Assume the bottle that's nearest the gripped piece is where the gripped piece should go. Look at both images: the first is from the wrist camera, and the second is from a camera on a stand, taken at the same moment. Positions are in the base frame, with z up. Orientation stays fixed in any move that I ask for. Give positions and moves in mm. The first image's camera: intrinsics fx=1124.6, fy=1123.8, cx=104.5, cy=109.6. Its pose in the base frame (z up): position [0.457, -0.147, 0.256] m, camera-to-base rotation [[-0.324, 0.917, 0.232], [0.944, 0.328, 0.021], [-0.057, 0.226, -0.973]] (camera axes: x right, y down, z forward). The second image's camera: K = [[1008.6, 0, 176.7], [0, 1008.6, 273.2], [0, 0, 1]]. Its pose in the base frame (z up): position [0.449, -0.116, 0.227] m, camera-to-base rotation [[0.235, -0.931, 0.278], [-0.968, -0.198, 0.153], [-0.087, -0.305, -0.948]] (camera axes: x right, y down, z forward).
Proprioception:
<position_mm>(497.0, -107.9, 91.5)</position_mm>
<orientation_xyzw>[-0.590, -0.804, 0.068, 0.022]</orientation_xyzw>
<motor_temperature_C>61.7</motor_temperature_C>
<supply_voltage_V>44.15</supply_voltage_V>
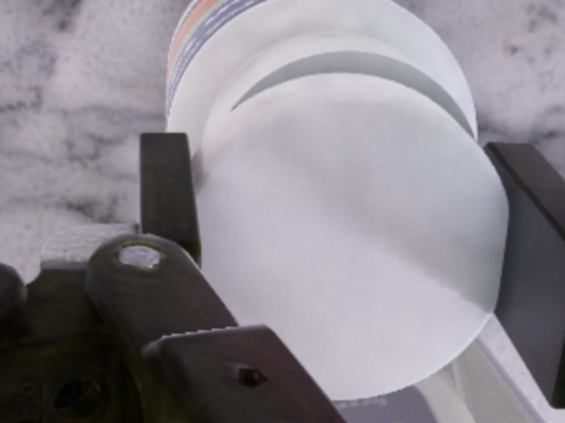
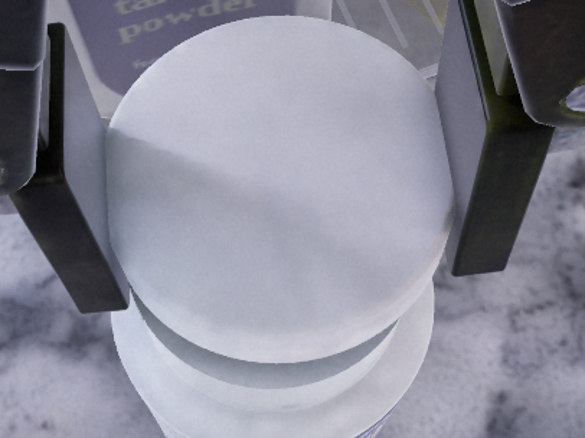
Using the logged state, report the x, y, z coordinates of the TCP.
(497.0, -107.9, 91.5)
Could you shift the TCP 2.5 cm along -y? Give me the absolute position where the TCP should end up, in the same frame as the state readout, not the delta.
(497.0, -132.9, 91.5)
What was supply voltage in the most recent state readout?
44.15 V
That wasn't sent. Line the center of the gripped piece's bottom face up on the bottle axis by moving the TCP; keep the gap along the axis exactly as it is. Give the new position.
(491.4, -108.0, 91.5)
